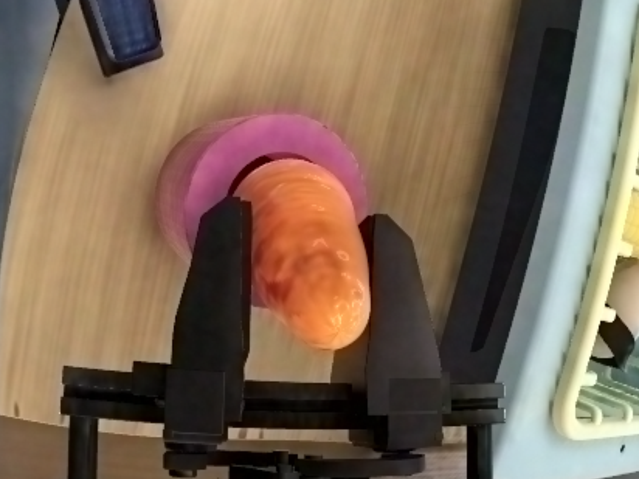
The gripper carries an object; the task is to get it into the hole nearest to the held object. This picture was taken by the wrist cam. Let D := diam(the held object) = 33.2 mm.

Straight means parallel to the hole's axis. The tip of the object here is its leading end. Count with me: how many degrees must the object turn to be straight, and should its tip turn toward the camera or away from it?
9 degrees, toward the camera.
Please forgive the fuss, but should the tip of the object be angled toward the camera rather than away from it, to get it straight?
Yes
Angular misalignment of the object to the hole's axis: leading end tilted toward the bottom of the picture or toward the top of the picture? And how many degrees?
17° up
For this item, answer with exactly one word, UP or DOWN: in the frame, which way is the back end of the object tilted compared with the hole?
DOWN
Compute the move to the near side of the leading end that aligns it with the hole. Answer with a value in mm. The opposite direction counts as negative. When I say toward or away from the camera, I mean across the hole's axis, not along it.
-5.6
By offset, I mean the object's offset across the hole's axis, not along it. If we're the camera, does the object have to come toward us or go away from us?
away from us
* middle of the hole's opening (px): (281, 212)
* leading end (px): (286, 214)
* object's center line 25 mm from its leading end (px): (303, 253)
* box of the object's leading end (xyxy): [228, 158, 343, 268]
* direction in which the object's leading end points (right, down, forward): [-0.24, -0.37, 0.90]
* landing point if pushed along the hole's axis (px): (264, 208)
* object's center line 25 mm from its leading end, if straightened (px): (328, 227)
